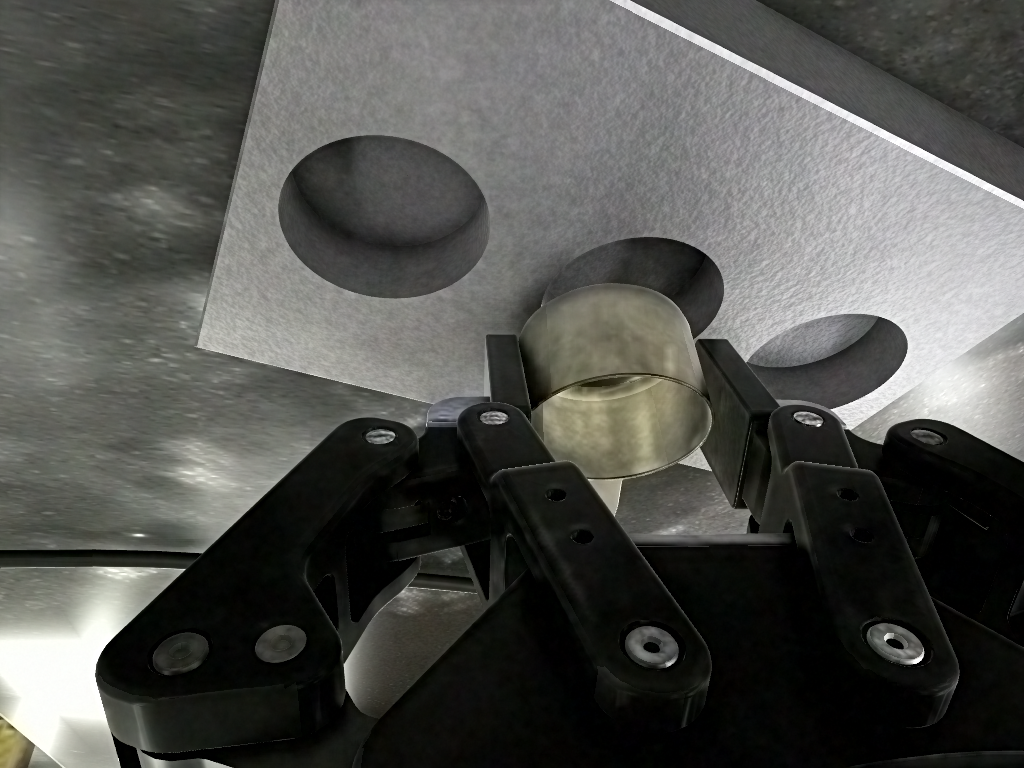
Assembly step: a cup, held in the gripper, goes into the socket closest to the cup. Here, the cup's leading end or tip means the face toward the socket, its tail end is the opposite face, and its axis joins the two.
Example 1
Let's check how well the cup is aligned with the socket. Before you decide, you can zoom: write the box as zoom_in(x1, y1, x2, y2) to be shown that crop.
zoom_in(390, 90, 820, 520)
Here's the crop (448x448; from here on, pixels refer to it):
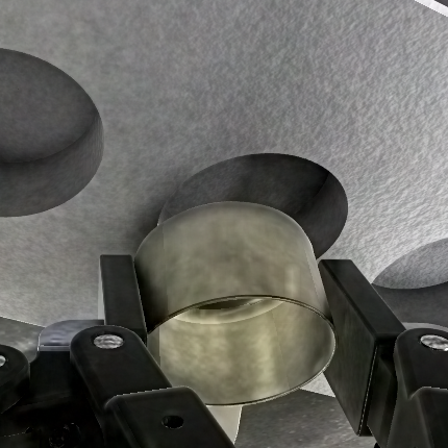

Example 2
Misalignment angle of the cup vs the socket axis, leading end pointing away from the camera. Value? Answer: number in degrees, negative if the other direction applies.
-0.7

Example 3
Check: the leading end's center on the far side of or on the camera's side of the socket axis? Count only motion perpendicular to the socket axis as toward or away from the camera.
Far side

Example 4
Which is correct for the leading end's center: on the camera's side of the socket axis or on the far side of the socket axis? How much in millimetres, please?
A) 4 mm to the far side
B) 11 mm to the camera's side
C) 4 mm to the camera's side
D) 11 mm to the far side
A

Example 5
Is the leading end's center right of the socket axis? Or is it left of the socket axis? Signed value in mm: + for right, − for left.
-8

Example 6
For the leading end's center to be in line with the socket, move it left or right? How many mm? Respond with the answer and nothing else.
Right, 8 mm

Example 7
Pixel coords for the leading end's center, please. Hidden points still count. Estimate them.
(219, 254)

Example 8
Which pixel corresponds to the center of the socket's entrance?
(251, 225)

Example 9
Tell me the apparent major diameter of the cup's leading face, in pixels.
165 px

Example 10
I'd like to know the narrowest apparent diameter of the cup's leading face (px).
104 px

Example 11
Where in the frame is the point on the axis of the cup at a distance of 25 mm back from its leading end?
(233, 347)

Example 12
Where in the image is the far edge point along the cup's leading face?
(228, 301)

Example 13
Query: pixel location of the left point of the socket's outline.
(158, 242)

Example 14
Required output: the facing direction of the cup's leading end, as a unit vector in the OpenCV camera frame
[-0.04, -0.80, 0.59]

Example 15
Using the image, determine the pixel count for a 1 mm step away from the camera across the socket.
3.0

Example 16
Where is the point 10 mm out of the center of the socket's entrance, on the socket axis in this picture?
(258, 259)

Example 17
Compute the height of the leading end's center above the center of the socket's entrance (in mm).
3 mm

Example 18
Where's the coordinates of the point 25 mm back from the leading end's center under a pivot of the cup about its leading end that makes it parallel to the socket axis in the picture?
(233, 346)

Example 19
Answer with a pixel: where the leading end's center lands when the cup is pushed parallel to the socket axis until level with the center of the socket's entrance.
(217, 243)
